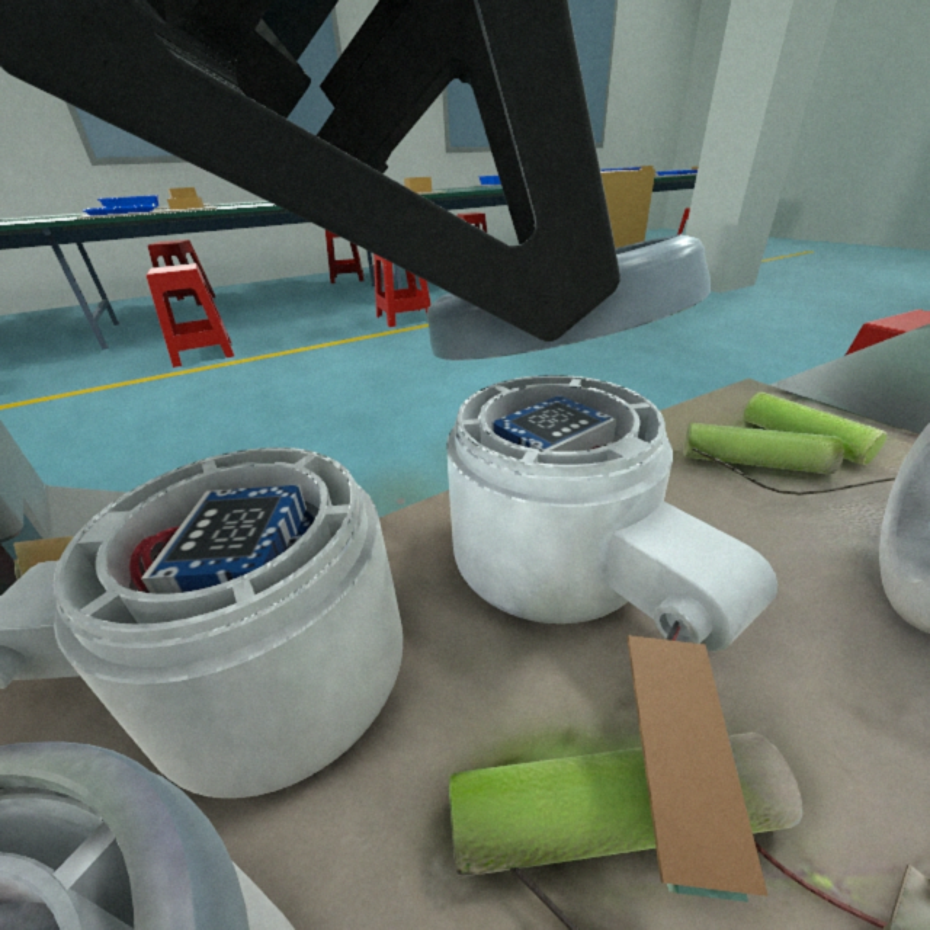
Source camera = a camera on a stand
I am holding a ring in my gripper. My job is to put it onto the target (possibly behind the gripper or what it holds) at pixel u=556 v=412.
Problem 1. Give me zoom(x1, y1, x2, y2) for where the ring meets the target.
zoom(350, 180, 730, 560)
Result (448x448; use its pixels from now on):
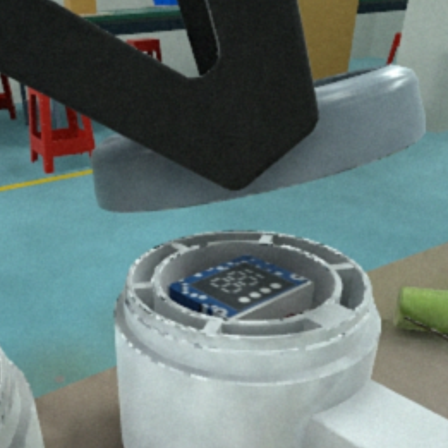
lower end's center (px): [248, 166]
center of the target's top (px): [244, 273]
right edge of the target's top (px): [371, 279]
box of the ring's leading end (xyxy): [99, 126, 424, 212]
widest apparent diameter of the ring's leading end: 333 px
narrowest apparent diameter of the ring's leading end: 46 px
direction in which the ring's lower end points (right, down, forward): [0.24, 0.89, 0.38]
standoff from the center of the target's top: 23 mm
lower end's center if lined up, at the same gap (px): [251, 166]
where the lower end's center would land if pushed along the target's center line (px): [241, 275]
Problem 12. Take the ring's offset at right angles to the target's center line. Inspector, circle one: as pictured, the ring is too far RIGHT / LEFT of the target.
Left
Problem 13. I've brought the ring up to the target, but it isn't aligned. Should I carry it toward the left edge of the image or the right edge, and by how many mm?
The right edge, 1 mm
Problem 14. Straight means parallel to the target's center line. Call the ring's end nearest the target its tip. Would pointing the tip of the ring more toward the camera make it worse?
Yes
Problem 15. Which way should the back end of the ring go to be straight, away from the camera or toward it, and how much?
Toward the camera, 7.5 degrees.
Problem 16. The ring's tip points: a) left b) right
b
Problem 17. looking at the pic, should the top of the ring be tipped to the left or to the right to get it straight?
right
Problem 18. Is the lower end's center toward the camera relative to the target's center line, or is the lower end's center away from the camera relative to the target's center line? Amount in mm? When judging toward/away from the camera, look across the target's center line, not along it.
toward, 1 mm
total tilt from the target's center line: 15.0°
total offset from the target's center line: 1 mm
